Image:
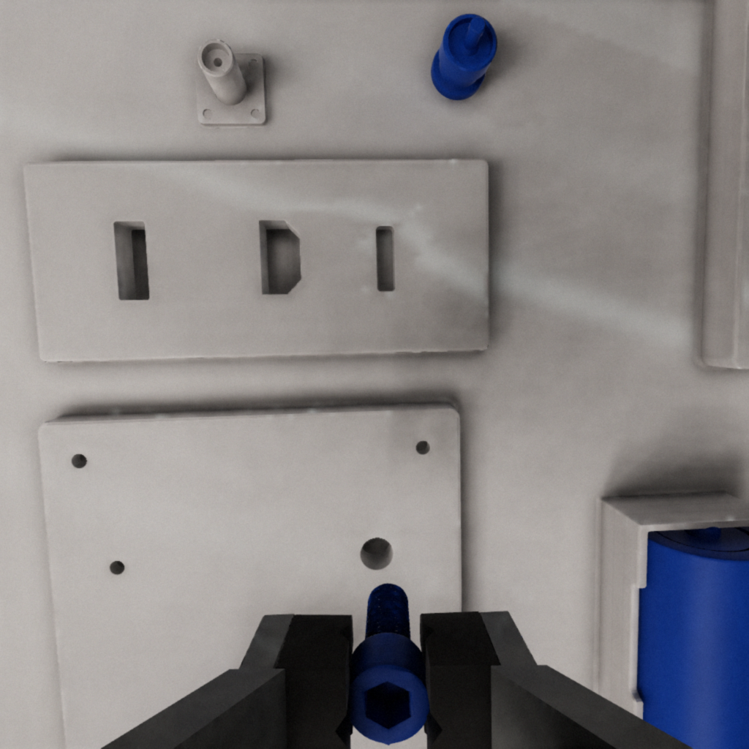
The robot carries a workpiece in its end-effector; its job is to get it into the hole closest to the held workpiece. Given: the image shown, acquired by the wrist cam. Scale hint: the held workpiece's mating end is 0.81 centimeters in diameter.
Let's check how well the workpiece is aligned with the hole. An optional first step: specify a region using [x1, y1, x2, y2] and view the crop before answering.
[180, 419, 510, 749]
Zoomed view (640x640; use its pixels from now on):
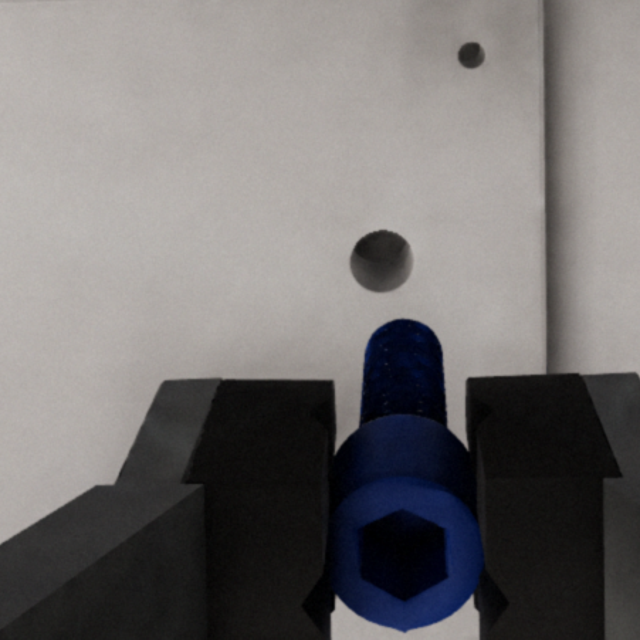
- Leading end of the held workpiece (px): (403, 352)
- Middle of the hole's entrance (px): (382, 261)
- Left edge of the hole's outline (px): (351, 266)
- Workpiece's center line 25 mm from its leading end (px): (403, 524)
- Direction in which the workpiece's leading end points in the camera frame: [0.03, -0.09, 1.00]
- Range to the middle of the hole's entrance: 14.5 cm
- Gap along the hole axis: 34.9 mm
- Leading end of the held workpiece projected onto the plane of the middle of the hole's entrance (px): (382, 218)
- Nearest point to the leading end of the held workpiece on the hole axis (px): (403, 410)
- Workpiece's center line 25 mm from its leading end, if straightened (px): (430, 525)
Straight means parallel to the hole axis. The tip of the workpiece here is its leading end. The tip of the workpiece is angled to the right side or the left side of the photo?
It is angled to the right side.
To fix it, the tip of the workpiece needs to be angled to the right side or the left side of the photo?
It needs to be angled to the left side.
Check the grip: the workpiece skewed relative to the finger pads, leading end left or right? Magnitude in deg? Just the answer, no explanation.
Right, 1.1°
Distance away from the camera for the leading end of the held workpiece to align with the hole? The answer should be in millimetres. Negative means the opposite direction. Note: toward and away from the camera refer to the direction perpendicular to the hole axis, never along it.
6.3
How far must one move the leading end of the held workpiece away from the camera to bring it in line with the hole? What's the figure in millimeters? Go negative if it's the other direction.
6.3
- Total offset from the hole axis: 6.4 mm
